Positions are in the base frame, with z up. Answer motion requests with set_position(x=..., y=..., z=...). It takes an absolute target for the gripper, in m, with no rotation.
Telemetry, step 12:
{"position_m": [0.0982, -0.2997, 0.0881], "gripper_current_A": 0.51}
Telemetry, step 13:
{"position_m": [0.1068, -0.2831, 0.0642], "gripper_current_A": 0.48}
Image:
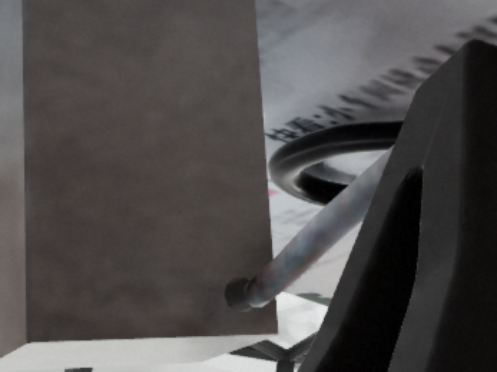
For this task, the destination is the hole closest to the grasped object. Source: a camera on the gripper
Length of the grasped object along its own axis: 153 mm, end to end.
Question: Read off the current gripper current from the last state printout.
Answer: 0.48 A
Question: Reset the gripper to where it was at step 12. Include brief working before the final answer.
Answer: Now at [0.1068, -0.2831, 0.0642]
Move by [-0.0086, -0.0166, 0.0239]
x: 0.1068 - 0.0086 = 0.0982
y: -0.2831 - 0.0166 = -0.2997
z: 0.0642 + 0.0239 = 0.0881
=> set_position(x=0.0982, y=-0.2997, z=0.0881)
